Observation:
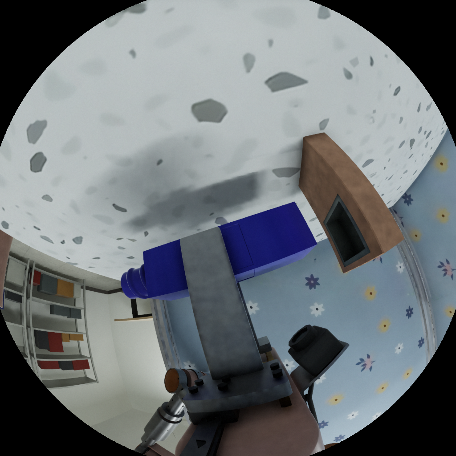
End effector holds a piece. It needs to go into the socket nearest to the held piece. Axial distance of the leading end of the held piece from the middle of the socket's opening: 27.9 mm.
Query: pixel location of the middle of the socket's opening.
(343, 234)
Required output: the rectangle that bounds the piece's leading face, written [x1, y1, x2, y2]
[286, 201, 317, 258]
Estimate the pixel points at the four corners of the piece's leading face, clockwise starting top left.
(294, 201), (317, 244), (303, 258), (286, 223)
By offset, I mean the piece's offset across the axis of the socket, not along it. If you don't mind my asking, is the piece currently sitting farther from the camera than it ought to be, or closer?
farther
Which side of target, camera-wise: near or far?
Far.
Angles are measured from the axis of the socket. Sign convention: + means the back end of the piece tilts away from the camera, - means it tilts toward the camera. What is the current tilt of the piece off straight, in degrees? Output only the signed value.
-7
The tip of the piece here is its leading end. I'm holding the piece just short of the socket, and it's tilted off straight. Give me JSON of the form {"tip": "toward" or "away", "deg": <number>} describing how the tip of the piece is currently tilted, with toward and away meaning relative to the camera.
{"tip": "away", "deg": 7}
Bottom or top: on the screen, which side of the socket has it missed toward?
top
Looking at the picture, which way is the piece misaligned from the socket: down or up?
Up
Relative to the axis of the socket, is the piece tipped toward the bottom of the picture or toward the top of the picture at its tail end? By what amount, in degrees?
0°
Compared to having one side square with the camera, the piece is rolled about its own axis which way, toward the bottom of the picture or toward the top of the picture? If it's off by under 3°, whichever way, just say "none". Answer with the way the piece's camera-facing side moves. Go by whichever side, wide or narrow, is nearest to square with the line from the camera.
up
